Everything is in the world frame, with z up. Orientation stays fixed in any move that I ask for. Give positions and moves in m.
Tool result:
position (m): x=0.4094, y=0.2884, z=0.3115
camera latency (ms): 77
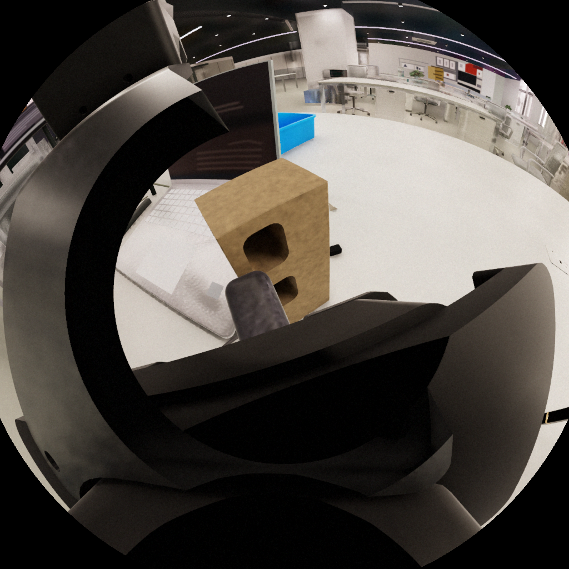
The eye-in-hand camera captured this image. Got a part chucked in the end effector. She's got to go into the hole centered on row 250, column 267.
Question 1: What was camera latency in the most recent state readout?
77 ms
